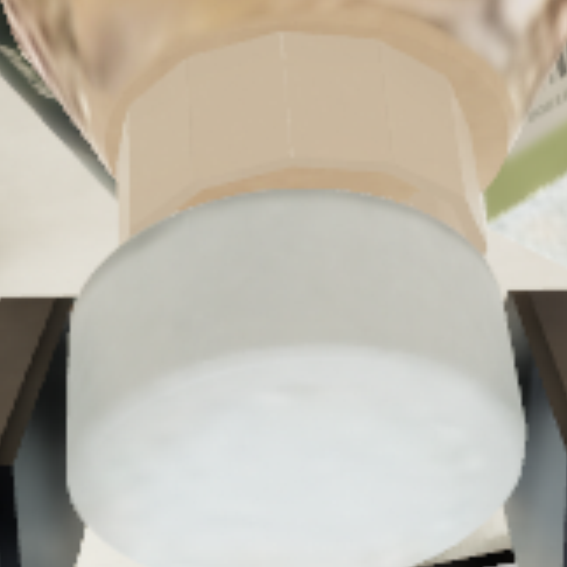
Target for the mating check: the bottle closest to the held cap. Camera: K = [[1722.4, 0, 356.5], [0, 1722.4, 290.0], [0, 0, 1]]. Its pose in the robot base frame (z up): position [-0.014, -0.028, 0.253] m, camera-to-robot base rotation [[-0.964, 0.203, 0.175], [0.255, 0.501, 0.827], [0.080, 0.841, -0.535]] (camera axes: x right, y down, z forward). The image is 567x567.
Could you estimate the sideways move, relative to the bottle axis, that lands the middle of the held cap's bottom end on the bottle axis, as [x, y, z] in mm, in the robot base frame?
[-2.4, -1.5, 0.0]
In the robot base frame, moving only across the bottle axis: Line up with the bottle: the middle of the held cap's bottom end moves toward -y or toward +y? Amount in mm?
-y, 1.5 mm
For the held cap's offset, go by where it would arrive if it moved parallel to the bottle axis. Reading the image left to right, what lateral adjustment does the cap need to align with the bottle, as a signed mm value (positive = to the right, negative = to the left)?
+2.0 mm
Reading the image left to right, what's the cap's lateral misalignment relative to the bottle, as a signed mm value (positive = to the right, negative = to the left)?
-2.0 mm
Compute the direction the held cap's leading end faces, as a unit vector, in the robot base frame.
[0.03, 0.09, -1.00]
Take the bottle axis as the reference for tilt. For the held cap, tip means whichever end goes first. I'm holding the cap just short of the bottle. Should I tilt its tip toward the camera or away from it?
Toward the camera.
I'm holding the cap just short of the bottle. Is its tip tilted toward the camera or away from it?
Away from the camera.
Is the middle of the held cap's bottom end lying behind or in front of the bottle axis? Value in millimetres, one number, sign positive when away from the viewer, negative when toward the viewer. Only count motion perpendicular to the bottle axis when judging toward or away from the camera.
2.1
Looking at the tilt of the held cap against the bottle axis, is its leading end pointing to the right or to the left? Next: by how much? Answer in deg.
Left, 1 degree
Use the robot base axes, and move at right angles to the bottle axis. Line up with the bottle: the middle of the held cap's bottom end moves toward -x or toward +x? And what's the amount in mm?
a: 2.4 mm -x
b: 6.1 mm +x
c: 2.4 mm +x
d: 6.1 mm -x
a
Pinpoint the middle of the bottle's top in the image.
(304, 267)
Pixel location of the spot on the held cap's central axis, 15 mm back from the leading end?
(298, 468)
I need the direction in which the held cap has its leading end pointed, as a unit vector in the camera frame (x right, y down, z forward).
[-0.09, -0.79, 0.61]
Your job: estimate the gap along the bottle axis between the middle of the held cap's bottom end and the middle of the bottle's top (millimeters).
4.9 mm
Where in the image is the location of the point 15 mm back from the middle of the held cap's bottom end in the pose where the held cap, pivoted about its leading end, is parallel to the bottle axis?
(296, 477)
